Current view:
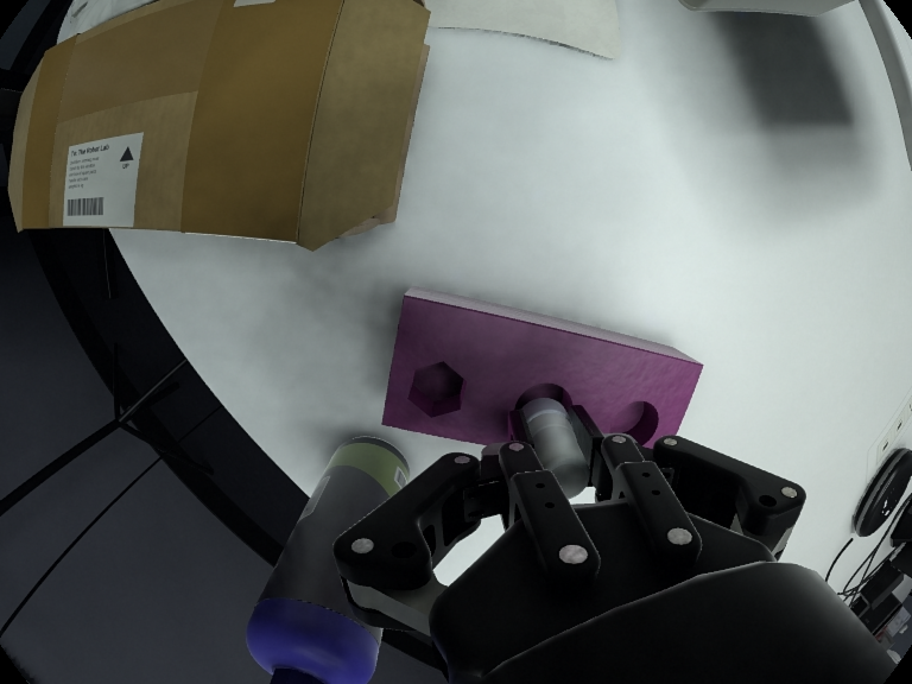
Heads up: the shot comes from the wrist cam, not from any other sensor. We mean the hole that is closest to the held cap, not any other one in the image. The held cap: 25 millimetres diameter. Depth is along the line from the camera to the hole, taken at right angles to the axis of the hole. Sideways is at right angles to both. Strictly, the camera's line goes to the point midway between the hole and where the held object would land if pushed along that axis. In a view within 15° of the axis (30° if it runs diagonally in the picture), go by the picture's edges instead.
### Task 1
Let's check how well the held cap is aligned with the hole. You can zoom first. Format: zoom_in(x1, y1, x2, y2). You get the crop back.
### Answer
zoom_in(440, 360, 630, 550)
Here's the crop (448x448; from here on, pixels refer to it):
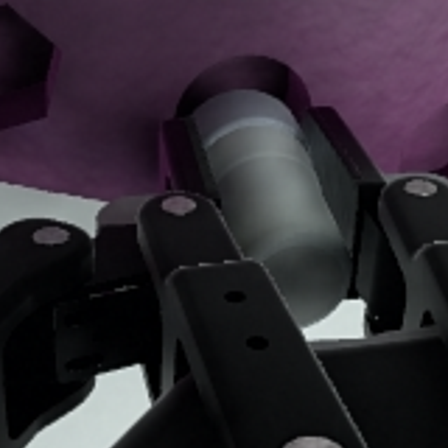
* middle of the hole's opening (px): (243, 121)
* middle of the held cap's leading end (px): (238, 146)
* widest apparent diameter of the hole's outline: 142 px
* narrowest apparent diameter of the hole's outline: 123 px
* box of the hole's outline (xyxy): [173, 54, 312, 182]
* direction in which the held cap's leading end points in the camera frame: [0.03, -0.22, 0.97]
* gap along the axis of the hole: 1.0 mm
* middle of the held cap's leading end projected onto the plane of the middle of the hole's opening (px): (237, 143)
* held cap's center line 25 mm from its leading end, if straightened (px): (265, 210)

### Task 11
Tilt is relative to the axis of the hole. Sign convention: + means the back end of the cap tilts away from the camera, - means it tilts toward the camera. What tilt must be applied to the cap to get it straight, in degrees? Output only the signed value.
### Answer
+3

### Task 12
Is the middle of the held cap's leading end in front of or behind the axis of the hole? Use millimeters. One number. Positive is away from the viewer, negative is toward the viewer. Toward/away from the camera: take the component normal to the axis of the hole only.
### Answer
4.2
